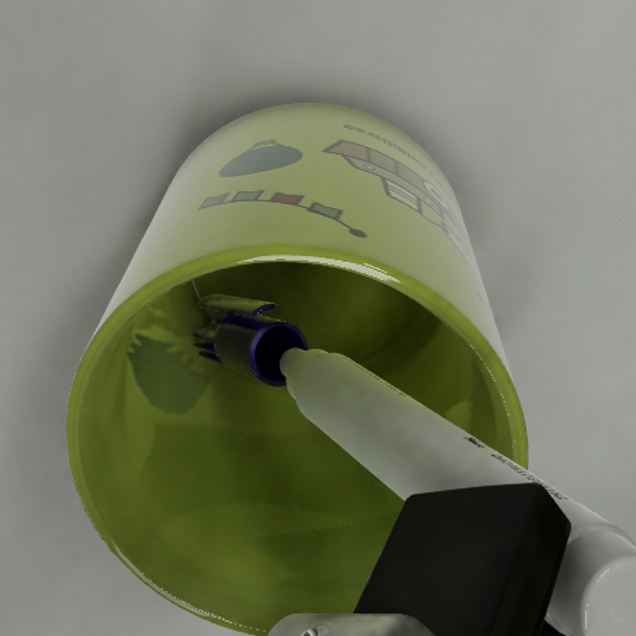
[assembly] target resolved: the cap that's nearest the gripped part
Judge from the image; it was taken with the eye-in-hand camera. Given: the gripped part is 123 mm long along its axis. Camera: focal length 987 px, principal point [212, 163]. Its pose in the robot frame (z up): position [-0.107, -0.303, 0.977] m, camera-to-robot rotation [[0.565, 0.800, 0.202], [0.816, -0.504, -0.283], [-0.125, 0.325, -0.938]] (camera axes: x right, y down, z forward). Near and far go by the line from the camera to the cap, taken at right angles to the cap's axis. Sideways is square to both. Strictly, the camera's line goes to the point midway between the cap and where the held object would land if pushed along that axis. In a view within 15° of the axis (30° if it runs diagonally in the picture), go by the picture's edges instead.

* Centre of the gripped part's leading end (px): [283, 355]
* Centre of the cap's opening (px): [279, 354]
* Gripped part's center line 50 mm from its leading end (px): [371, 420]
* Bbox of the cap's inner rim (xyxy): [254, 326, 304, 382]
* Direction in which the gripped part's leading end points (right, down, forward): [-0.26, -0.05, 0.96]
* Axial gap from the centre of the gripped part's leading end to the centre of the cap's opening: 2.4 mm
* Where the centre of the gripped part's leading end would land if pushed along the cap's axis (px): [279, 354]

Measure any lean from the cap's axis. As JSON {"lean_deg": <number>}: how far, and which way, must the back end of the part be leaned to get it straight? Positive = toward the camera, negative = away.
{"lean_deg": -5.1}

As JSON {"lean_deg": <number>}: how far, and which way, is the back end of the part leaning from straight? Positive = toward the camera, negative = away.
{"lean_deg": 5.1}

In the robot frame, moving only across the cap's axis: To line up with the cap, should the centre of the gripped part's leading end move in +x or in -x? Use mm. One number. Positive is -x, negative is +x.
-0.1

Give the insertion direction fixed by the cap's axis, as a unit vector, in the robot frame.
[0.00, -0.59, -0.81]

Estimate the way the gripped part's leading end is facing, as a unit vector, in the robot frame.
[0.01, -0.46, -0.89]

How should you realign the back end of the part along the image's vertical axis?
Tilt it up

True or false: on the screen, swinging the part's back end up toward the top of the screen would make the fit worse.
False
